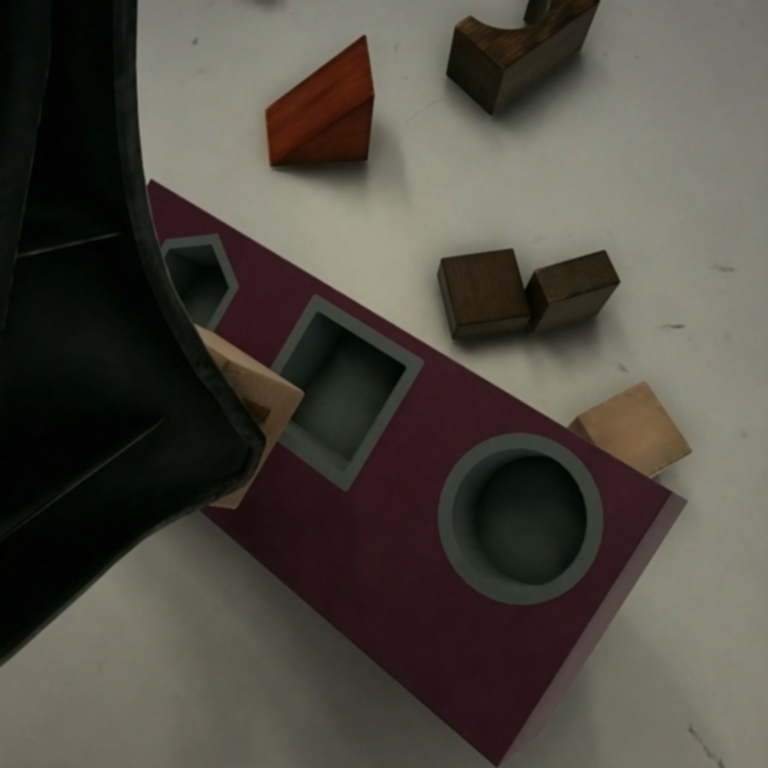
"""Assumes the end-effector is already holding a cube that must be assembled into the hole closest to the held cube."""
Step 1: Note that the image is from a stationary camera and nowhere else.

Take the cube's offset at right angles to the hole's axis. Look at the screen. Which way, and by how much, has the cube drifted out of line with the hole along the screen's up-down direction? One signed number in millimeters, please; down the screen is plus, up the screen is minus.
+13.9 mm

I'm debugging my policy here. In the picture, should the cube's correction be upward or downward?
Upward

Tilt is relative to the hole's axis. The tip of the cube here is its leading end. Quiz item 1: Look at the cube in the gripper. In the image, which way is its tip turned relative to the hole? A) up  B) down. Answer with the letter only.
B

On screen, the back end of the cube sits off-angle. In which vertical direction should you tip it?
Down

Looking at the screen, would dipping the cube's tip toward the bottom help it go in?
No

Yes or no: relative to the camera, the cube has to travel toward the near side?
Yes

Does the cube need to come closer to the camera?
Yes.
